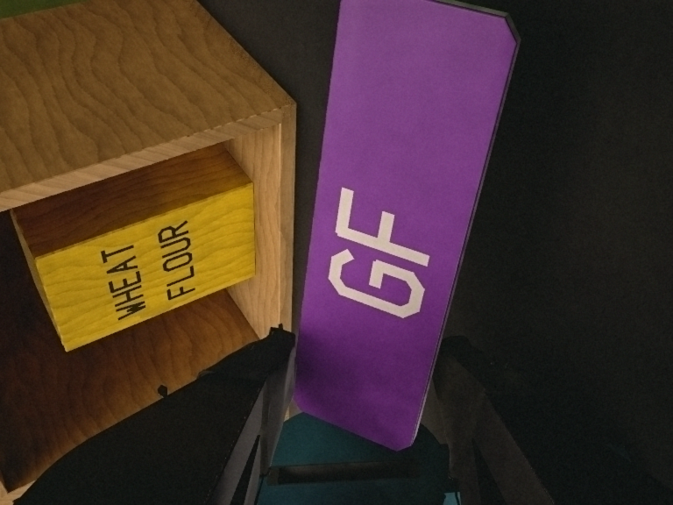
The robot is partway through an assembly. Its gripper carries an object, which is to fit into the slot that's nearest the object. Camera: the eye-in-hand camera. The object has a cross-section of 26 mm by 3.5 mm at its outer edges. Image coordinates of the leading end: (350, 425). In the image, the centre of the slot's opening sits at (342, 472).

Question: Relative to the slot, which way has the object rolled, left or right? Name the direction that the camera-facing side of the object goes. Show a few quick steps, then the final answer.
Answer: Across its leading end, its midline runs from (298, 403) to (405, 448)
Matched to the slot, that would run from (292, 418) to (408, 432)
So it's rolled about 22° left
Answer: left
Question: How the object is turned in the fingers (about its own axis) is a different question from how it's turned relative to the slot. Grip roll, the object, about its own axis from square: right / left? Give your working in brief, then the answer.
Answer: Across its leading end, its midline runs from (298, 403) to (405, 448)
Square in the fingers, that would run from (292, 418) to (408, 432)
So it's rolled about 21° left
Answer: left
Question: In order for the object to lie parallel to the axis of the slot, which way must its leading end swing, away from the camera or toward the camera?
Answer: toward
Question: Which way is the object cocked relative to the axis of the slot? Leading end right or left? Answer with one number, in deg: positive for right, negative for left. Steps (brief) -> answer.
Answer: Leading end at (350, 425)
50 mm back along its center line: (392, 210)
If it were straight, that would be at (319, 202)
The difference has a component of 70.0 px right
At about 6.06 px/mm, that's 70.0 / 6.06 = 11.6 mm
Its back end leans asin(11.6 / 50) = 13° that way, so its leading end points left
Answer: -13
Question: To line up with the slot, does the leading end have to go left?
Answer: yes
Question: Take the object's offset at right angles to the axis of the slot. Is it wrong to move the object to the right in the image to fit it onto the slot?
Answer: Yes
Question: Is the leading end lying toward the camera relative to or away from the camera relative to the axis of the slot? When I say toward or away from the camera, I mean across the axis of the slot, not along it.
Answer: away
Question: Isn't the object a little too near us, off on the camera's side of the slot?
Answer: No
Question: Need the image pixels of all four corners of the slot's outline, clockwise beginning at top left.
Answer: (279, 467), (407, 460), (408, 477), (277, 483)
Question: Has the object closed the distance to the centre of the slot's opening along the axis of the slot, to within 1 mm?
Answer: no
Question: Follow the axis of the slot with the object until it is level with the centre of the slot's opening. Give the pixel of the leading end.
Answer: (356, 466)
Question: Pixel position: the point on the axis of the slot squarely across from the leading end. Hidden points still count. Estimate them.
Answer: (336, 430)
